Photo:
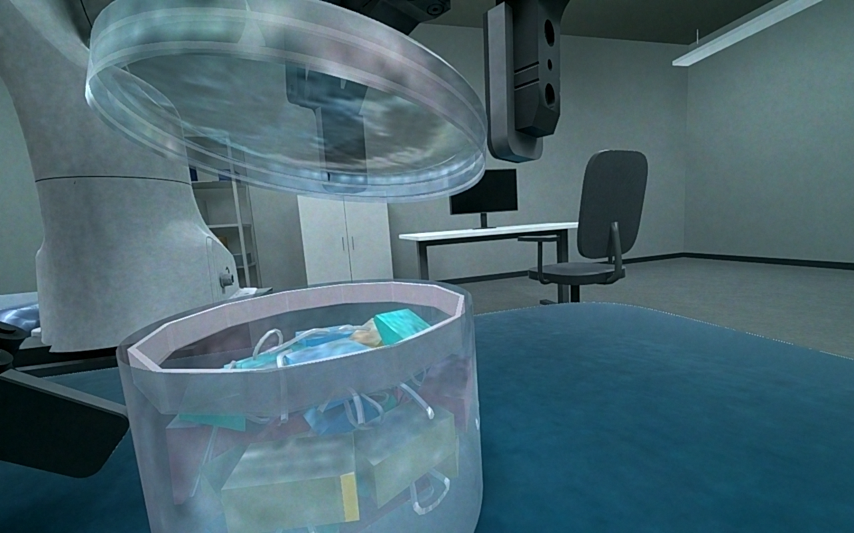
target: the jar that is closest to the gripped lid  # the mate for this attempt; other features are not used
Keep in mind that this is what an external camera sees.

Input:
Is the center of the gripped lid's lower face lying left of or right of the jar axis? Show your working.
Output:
Lower end at (319, 165), jar at (321, 309)
Gap along the axis ≈ 45.2 mm
Pushed straight on, it lands at (335, 306)
Its miss has a component of 14.1 px right
Scale that way ≈ 3.23 px/mm
Offset = 14.1 / 3.23 = 4.4 mm
So: right
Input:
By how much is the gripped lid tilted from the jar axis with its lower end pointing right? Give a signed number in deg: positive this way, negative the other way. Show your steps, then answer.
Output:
Lower end at (319, 165)
10 mm back along its center line: (322, 133)
If it were straight, that would be at (316, 131)
The difference has a component of 6.0 px right
At about 3.39 px/mm, that's 6.0 / 3.39 = 1.8 mm
Its back end leans asin(1.8 / 10) = 10° that way, so its lower end points left
So: -10
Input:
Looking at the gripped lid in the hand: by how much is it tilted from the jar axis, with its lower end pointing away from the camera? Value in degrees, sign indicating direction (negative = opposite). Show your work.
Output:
If it were straight, the gripped lid would be seen about 101° from end-on
It's seen about 107° from end-on
Its back end leans 107 - 101 = 6° farther from the camera, so its lower end points closer to the camera
So: -6
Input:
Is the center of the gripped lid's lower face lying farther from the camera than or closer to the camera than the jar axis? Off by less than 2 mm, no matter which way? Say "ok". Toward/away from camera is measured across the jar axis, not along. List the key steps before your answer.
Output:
Lower end at (319, 165), jar at (321, 309)
Gap along the axis ≈ 45.2 mm
Pushed straight on, it lands at (335, 306)
Its miss has a component of 0.2 px farther from the camera
Scale that way ≈ 0.67 px/mm
Offset = 0.2 / 0.67 = 0.3 mm
So: ok
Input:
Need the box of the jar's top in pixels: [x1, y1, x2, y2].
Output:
[130, 282, 463, 372]
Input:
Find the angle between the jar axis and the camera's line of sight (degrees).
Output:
77
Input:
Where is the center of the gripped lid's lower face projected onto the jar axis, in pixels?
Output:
(304, 165)
